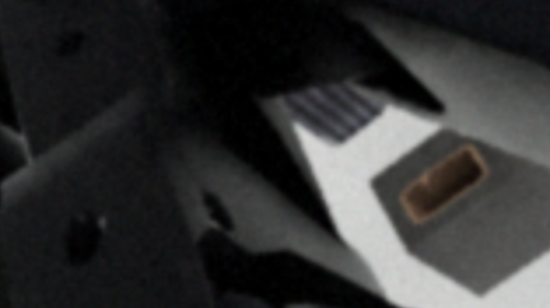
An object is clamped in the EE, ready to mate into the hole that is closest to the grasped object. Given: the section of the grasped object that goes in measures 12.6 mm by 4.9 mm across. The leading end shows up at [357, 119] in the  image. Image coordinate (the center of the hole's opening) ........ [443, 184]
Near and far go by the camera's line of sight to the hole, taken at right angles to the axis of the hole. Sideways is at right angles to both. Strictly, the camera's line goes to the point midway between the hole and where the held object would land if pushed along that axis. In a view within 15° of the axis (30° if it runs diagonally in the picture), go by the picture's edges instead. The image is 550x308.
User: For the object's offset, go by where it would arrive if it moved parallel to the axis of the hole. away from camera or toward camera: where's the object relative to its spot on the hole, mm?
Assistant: away from camera, 6.0 mm

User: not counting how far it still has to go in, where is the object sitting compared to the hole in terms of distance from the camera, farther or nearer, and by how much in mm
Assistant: farther, 6.0 mm

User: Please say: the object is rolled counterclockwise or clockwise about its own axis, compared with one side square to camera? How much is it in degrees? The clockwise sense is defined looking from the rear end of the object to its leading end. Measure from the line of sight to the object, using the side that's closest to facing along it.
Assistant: Clockwise, 17 degrees
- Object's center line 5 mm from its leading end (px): [343, 108]
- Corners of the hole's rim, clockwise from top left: [401, 192], [467, 145], [485, 175], [418, 222]
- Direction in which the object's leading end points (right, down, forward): [0.53, 0.40, 0.75]
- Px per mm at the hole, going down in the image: 5.7
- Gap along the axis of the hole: 24.2 mm
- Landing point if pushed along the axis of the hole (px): [419, 165]
